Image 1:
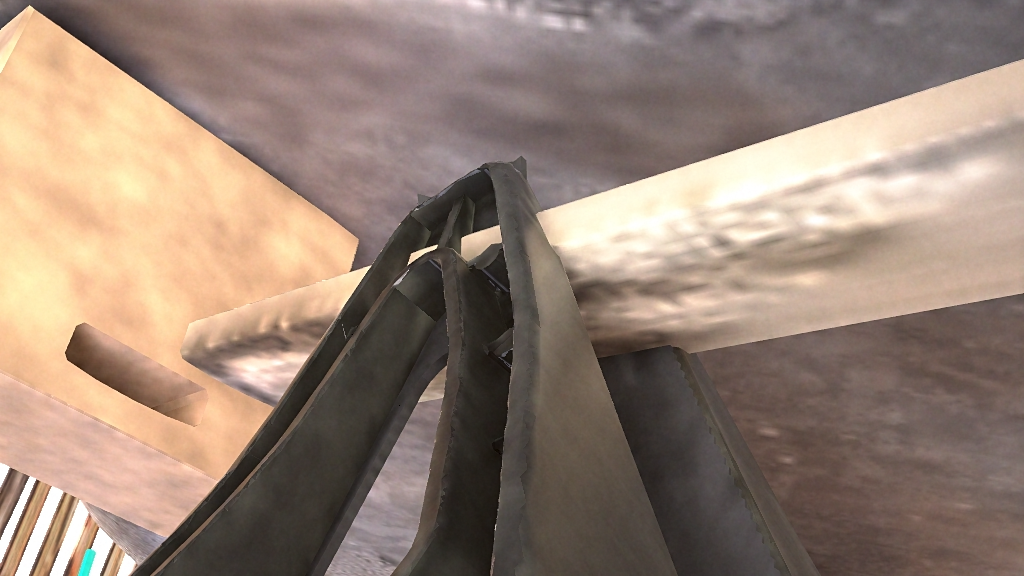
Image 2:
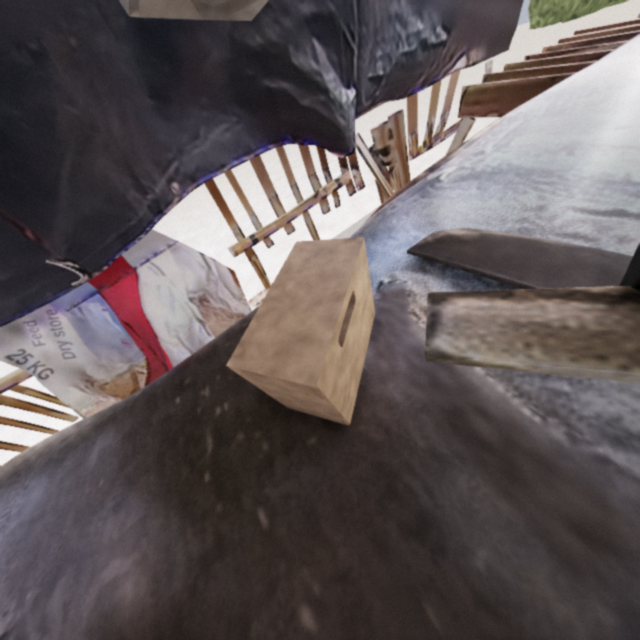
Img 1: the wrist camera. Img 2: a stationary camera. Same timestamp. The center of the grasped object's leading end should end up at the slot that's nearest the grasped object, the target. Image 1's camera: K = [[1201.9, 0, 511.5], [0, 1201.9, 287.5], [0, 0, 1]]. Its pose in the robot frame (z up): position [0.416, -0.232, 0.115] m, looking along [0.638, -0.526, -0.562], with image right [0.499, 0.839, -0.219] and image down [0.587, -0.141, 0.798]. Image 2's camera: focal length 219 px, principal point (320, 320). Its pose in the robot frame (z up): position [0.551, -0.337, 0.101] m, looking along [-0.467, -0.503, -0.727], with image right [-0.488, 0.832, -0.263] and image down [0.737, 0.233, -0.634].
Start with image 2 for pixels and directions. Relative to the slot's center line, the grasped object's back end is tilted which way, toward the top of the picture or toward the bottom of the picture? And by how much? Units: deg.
4 degrees up
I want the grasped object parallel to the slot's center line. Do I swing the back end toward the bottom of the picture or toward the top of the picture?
down
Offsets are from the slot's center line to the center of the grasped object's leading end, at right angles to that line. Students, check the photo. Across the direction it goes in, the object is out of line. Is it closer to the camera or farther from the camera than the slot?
Closer
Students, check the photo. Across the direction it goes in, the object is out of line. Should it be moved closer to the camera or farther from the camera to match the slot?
Farther
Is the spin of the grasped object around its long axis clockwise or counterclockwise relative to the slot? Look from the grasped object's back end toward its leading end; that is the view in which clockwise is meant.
counterclockwise
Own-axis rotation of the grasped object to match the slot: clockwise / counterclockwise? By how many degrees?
3 degrees clockwise
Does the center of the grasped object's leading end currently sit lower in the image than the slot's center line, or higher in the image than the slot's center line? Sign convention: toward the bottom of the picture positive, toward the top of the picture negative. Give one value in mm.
0.0
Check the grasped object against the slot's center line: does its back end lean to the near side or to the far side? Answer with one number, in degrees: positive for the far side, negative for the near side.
-4
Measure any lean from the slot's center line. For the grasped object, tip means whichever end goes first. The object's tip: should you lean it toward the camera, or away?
toward
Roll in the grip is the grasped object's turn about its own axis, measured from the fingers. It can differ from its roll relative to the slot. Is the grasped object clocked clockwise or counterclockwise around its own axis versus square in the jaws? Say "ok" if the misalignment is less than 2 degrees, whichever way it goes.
counterclockwise
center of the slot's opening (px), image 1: (139, 377)
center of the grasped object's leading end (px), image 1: (254, 374)
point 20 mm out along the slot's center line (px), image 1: (219, 347)
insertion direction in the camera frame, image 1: [-0.73, 0.25, 0.64]
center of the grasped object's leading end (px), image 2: (426, 324)
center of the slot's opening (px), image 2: (347, 317)
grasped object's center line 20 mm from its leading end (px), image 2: (512, 327)
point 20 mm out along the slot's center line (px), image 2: (405, 322)
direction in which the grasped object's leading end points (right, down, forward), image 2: [-0.89, -0.02, 0.46]
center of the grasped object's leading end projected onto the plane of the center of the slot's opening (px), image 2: (343, 317)
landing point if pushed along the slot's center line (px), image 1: (146, 411)
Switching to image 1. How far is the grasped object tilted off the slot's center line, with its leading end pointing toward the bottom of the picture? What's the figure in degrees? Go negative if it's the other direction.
-3
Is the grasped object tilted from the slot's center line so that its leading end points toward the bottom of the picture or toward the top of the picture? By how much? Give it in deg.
3 degrees up
